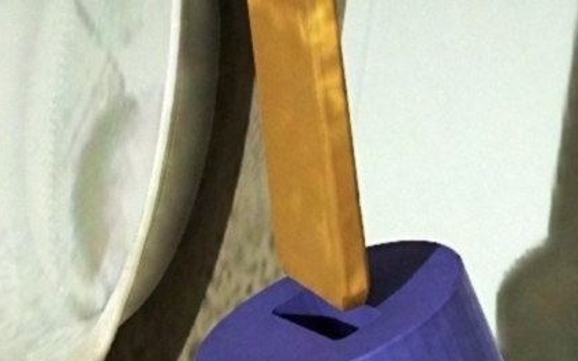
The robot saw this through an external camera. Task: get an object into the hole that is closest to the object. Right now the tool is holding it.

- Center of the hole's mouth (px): (325, 312)
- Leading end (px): (324, 289)
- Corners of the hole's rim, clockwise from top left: (268, 312), (314, 284), (386, 312), (338, 342)
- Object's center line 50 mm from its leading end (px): (291, 14)
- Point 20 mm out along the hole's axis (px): (281, 211)
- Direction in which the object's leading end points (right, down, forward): [0.11, 0.90, 0.43]
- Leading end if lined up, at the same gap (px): (316, 290)
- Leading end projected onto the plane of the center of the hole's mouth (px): (334, 311)

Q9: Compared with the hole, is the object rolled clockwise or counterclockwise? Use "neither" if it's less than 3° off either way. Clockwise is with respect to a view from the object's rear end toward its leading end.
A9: neither

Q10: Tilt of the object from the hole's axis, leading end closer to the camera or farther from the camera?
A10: Farther

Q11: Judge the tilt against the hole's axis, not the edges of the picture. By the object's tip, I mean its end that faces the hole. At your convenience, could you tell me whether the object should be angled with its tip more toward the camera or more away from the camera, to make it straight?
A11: Toward

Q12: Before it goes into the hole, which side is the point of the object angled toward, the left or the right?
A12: It's angled toward the left.

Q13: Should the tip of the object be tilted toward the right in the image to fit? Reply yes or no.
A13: yes

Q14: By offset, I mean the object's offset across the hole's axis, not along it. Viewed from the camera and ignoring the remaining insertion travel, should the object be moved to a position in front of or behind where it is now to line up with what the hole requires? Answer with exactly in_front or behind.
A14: behind

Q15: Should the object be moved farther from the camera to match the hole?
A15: Yes
